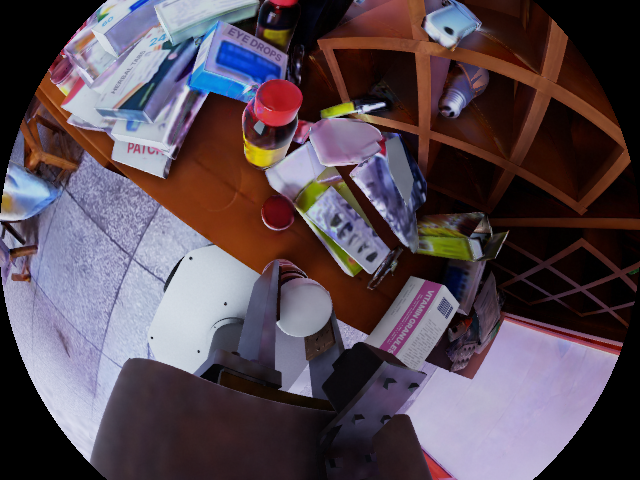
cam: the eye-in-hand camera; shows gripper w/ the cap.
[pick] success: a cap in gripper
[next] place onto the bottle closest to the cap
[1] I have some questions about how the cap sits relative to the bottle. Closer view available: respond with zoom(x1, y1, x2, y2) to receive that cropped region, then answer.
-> zoom(250, 250, 350, 350)
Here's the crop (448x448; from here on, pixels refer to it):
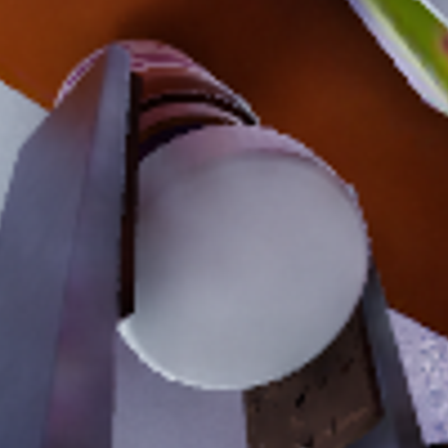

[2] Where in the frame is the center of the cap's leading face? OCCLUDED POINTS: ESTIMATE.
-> x=223, y=245

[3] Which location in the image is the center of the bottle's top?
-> x=194, y=207

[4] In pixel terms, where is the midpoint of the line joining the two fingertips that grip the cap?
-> x=190, y=175

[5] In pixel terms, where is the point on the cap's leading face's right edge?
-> x=342, y=229

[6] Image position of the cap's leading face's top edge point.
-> x=225, y=123

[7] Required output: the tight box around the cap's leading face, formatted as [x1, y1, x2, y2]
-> [96, 123, 342, 356]

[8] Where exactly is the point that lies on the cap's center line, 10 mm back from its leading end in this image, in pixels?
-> x=246, y=275

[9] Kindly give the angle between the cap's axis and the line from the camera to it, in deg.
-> 31

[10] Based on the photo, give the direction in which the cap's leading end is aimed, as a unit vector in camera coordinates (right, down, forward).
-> [-0.38, -0.15, 0.91]

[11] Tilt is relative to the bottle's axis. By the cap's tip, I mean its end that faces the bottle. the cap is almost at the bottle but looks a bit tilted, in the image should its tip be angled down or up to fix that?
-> its tip should be angled down.

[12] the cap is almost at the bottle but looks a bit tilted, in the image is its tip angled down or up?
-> its tip is angled up.
